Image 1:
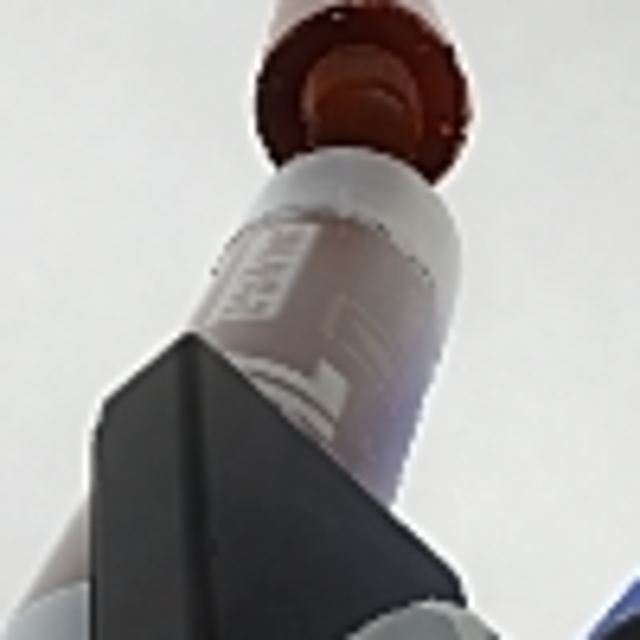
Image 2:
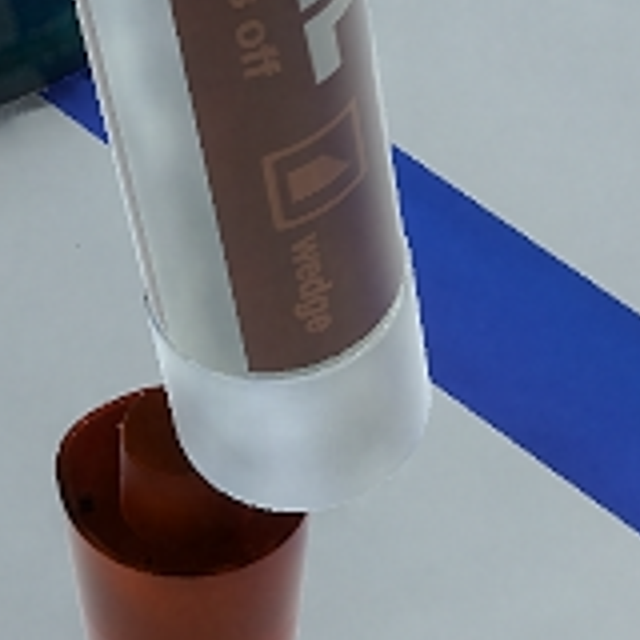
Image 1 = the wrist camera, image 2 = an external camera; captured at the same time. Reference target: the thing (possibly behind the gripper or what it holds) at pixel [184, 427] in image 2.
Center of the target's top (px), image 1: (363, 132)
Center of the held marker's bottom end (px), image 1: (352, 254)
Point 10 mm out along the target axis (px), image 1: (367, 177)
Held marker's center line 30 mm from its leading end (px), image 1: (294, 387)
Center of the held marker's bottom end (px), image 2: (302, 403)
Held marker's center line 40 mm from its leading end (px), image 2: (233, 55)
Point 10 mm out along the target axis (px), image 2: (181, 333)
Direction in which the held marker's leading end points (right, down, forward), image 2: [0.20, 0.59, 0.78]
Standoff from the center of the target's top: 5.1 mm
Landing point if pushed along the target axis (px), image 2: (302, 451)
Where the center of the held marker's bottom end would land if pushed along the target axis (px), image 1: (351, 230)

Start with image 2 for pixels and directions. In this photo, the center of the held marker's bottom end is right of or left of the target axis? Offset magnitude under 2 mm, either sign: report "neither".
Right

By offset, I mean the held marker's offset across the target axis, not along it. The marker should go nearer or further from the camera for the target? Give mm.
Further, 2.3 mm.

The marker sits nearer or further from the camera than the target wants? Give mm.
Nearer, 2.3 mm.

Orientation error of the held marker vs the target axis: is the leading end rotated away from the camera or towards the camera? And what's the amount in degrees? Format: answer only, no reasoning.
Away, 8 degrees

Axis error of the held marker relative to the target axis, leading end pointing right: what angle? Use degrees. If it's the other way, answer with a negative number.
6

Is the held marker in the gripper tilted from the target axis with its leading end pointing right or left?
Right
